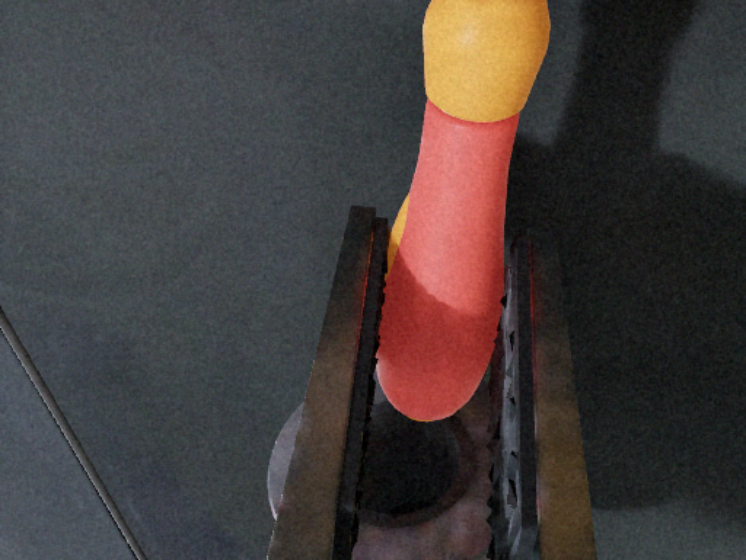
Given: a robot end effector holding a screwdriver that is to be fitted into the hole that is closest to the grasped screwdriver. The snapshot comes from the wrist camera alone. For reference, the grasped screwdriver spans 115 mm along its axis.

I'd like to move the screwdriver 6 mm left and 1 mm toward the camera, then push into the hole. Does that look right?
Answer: Not yet. Tilt the screwdriver's back end 13.3° left and 3.2° toward the camera, pivoting on its leading end. Then make that move, and guide it straight in.
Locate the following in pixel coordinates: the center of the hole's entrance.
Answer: [397, 459]
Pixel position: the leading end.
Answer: [421, 410]
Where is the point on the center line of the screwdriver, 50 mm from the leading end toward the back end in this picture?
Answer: [460, 180]
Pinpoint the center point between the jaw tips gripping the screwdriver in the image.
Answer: [443, 270]
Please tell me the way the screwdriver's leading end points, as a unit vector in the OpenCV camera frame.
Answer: [-0.08, 0.78, 0.62]
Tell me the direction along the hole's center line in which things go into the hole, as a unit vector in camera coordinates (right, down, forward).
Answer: [0.14, 0.72, 0.68]
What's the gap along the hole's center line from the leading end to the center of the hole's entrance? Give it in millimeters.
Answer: 12 mm
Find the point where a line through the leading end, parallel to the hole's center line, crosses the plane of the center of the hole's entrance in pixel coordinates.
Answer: [427, 447]
